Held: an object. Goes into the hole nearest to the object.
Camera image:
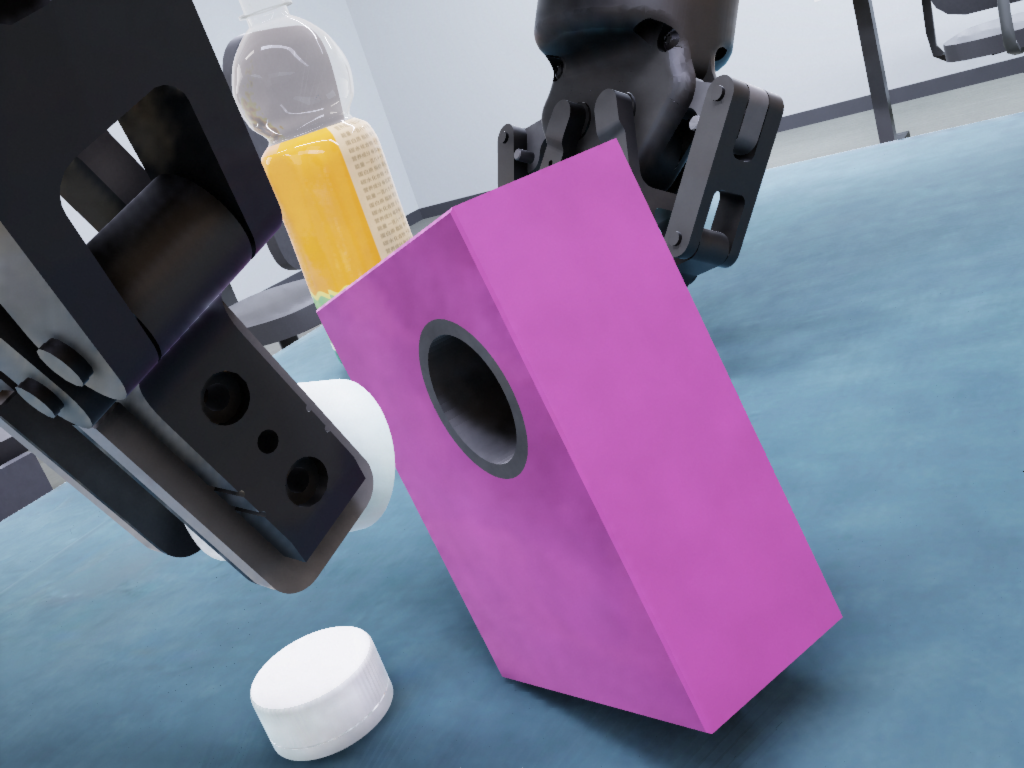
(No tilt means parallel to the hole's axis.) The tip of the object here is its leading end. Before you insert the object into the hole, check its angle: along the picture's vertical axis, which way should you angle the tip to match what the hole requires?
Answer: Up
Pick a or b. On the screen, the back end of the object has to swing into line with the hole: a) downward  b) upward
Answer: a
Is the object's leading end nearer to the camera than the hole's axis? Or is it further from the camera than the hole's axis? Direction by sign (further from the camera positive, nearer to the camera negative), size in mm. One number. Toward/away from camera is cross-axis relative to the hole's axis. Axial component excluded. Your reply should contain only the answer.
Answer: -2.0
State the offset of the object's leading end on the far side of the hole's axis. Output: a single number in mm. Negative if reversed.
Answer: -2.0
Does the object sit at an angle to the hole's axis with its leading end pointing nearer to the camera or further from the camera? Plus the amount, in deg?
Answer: further, 19°
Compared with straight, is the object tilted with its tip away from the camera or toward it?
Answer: It's tilted with its tip away from the camera.
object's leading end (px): (347, 454)
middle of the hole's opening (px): (470, 400)
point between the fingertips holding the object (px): (238, 494)
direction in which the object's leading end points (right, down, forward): [0.70, -0.08, 0.71]
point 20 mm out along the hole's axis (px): (377, 451)
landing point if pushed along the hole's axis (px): (469, 388)
